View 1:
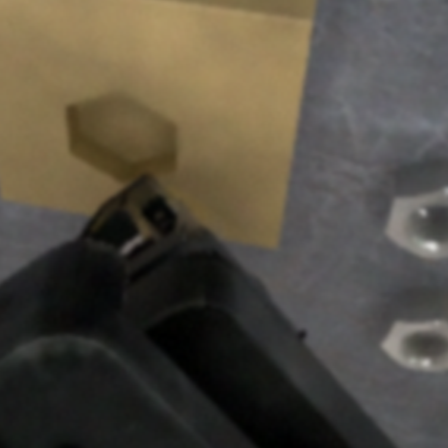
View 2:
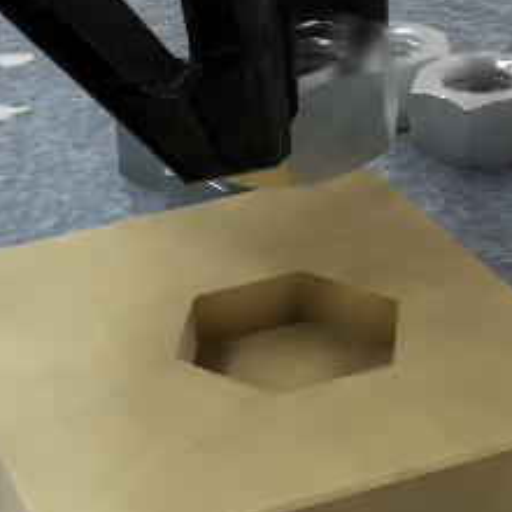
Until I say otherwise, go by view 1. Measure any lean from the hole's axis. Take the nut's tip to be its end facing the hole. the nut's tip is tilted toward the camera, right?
no
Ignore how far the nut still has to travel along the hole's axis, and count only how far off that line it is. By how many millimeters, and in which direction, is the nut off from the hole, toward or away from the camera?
5.5 mm away from the camera
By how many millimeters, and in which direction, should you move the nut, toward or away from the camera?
5.5 mm toward the camera
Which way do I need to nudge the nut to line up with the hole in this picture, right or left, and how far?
Left, 17.4 mm
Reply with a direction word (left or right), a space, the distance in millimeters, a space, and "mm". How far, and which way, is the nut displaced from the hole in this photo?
right 17.4 mm
